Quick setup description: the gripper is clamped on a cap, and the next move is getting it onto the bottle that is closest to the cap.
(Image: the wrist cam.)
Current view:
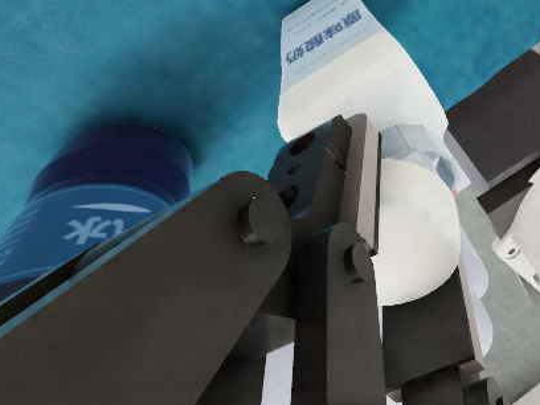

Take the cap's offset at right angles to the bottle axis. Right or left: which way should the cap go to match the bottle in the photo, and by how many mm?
Right, 7.7 mm
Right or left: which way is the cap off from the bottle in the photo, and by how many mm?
Left, 7.7 mm
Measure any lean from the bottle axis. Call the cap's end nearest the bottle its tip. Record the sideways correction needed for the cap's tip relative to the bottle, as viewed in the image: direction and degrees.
Left, 18°
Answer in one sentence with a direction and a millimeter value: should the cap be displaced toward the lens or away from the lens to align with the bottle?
It should be displaced 4.9 mm away from the lens.
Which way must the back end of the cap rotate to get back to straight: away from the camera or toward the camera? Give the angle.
Away from the camera, 7°
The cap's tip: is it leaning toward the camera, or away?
away
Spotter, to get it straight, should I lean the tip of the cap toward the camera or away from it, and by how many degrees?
Toward the camera, 7°
